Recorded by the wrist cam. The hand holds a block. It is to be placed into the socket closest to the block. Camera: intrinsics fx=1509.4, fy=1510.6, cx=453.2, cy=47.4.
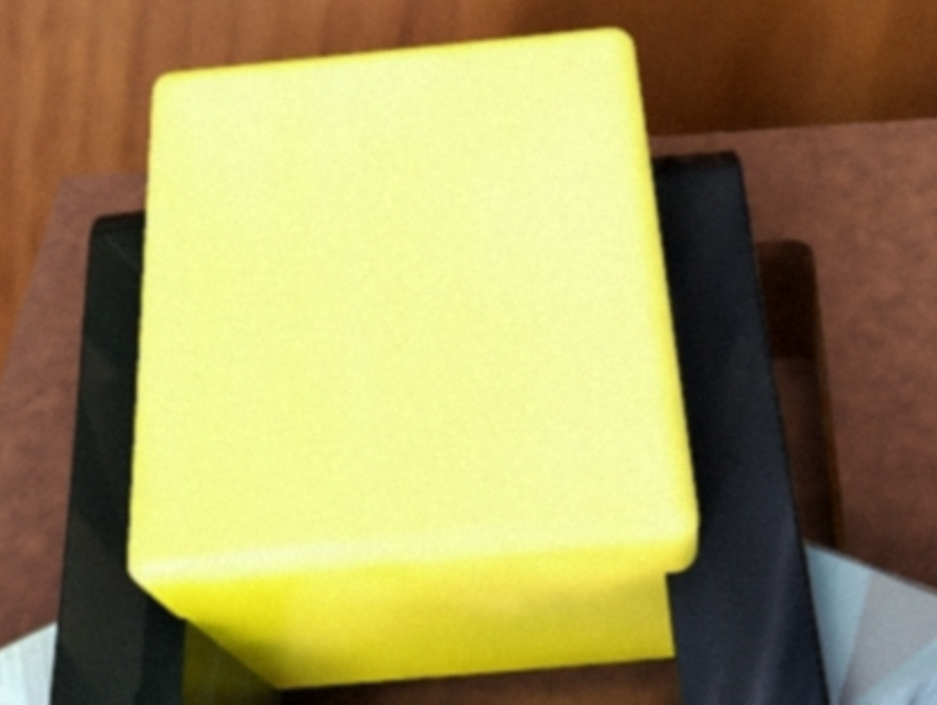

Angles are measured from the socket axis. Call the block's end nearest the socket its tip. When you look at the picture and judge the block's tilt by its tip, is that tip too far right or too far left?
The tip is too far left.

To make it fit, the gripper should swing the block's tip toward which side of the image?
Right

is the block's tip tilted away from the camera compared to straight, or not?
yes

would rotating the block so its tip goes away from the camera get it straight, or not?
no

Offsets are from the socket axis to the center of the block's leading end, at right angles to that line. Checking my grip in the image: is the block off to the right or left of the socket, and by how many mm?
Left, 10.3 mm

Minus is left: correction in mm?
10.3 mm

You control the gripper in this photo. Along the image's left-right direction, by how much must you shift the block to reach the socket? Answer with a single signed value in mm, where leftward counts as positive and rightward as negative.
-10.3 mm

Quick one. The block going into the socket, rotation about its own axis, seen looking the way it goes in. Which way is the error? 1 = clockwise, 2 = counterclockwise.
2

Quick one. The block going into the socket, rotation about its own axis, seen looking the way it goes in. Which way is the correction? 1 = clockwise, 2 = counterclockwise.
1

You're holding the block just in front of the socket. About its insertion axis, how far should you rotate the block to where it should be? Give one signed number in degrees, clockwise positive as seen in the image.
+5°
